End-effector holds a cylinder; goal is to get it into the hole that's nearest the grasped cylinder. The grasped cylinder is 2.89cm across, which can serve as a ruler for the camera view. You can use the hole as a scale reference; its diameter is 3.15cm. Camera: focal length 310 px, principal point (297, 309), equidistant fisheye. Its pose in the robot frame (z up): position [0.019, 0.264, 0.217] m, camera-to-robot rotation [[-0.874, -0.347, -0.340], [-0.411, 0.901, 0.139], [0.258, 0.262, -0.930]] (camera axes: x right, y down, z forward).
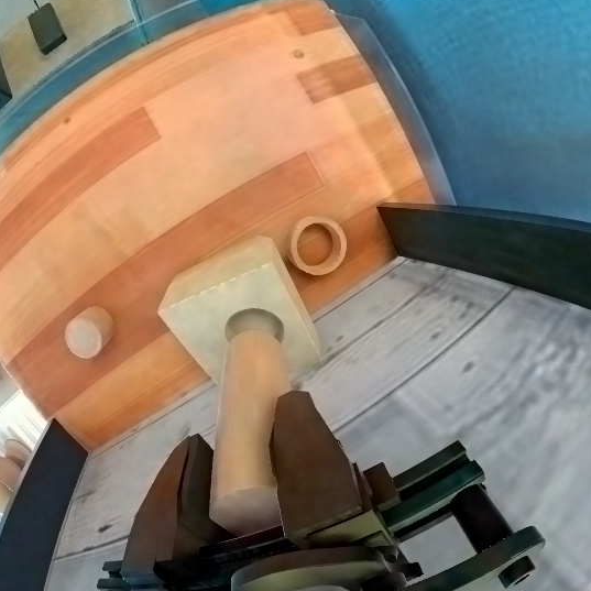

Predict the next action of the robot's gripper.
Tilt the cylinder's tail end 16 degrees to the far side, pivoting on its leading end. Move the cylinder 0.3 cm to the near side. Then guide it straight in.
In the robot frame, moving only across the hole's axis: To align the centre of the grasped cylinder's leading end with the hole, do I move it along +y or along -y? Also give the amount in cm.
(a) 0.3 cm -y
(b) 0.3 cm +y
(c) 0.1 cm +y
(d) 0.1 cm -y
a
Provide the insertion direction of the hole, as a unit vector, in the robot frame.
[0.00, -0.38, -0.93]
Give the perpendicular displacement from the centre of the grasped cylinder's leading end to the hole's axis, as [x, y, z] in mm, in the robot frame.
[1.5, -2.8, 1.1]
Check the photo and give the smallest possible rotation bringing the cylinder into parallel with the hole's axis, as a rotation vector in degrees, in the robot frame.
[-16, -4, 2]
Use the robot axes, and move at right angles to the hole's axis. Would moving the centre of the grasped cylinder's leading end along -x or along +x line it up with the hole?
+x
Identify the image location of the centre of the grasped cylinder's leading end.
(254, 356)
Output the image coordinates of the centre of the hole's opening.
(254, 332)
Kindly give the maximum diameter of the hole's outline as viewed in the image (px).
60
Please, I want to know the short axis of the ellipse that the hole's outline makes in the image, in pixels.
46
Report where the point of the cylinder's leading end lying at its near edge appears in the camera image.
(254, 330)
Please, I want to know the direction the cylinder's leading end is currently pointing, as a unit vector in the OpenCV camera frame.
[-0.14, -0.34, 0.93]
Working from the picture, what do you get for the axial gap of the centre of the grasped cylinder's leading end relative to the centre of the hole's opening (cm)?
1.4
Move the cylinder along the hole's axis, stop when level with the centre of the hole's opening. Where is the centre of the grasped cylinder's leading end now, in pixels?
(254, 337)
